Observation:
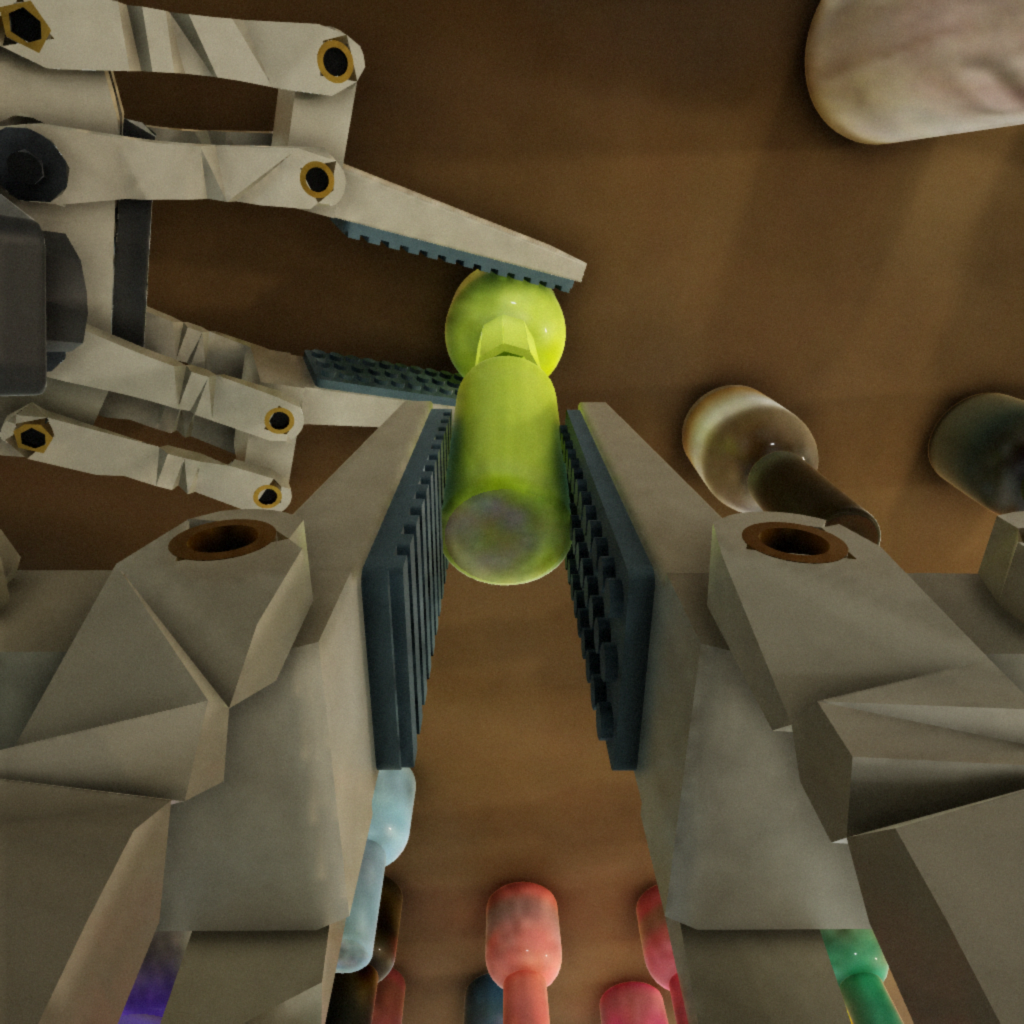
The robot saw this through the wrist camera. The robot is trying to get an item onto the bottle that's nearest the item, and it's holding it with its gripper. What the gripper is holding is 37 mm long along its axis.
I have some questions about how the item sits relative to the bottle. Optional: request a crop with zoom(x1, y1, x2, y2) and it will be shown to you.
zoom(340, 260, 610, 530)
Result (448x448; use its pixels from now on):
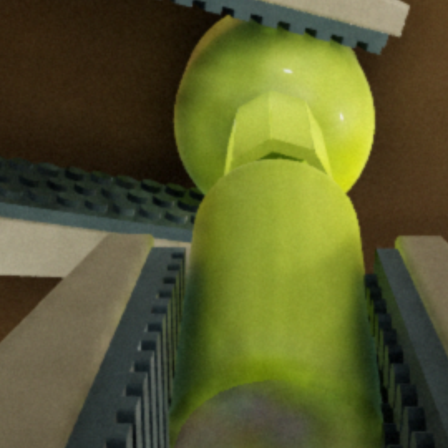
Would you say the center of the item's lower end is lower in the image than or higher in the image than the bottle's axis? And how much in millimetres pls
0.5 mm lower
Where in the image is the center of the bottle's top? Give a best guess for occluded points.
(277, 195)
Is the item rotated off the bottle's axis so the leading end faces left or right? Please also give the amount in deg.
1° right
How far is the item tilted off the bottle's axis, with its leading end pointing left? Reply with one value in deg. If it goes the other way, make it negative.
-1
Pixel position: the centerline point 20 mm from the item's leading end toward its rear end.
(275, 341)
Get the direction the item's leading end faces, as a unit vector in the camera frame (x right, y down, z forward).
[0.00, -0.61, 0.80]
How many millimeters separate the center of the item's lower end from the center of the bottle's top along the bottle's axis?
Unclear when looking along the axis: about 10 to 23 mm. A look from the side would settle it.
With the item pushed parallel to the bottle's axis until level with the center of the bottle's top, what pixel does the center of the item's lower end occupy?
(274, 200)
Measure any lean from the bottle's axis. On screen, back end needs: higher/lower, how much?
Higher, 12°
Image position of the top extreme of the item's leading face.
(275, 155)
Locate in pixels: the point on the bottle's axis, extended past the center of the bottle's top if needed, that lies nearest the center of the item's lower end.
(280, 227)
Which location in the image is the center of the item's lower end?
(276, 232)
